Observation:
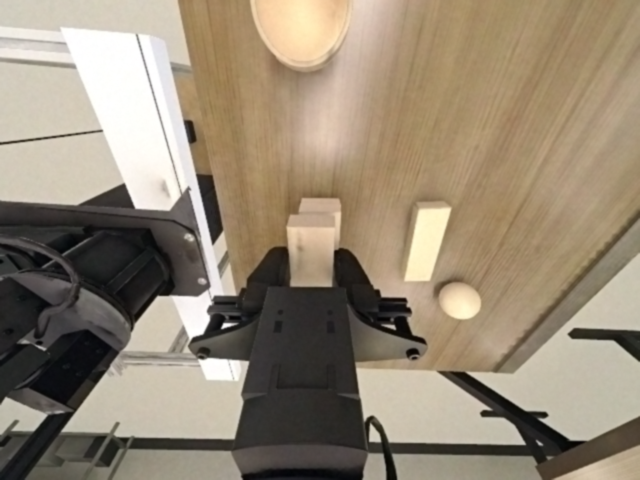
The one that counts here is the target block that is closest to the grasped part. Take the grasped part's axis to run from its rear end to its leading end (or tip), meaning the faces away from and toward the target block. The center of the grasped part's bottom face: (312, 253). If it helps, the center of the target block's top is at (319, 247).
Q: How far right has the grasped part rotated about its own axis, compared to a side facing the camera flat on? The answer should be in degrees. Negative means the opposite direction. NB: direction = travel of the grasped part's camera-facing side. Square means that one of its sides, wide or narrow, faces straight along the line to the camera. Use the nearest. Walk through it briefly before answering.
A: Across its leading end, its midline runs from (291, 253) to (332, 254)
Square to the camera, that would run from (291, 252) to (332, 254)
So it's rolled about 2° left
So: -2
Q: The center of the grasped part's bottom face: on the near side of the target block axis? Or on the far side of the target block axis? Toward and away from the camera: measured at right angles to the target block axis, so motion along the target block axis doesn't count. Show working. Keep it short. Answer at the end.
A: Leading end at (312, 253), target block at (319, 247)
Gap along the axis ≈ 15.6 mm
Pushed straight on, it lands at (312, 241)
Its miss has a component of 6.5 px to the near side
Scale that way ≈ 1.08 px/mm
Offset = 6.5 / 1.08 = 6.0 mm
So: Near side
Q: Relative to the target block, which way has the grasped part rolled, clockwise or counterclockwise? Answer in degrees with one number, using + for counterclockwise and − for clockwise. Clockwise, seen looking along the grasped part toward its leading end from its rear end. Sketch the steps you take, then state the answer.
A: Across its leading end, its midline runs from (291, 253) to (332, 254)
Matched to the target block, that would run from (291, 253) to (332, 253)
So it's rolled about 1° clockwise
So: -1
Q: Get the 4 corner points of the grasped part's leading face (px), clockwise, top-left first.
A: (289, 214), (335, 215), (330, 285), (293, 284)
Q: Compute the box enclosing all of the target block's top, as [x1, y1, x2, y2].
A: [297, 211, 341, 277]
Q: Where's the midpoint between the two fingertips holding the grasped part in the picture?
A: (312, 258)
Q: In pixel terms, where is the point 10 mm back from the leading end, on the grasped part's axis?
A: (311, 262)
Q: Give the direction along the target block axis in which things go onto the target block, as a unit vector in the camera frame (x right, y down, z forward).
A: [0.00, -0.55, 0.83]
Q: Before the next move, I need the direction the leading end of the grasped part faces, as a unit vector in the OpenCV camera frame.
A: [0.00, -0.56, 0.83]
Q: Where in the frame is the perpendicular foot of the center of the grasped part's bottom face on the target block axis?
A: (319, 260)
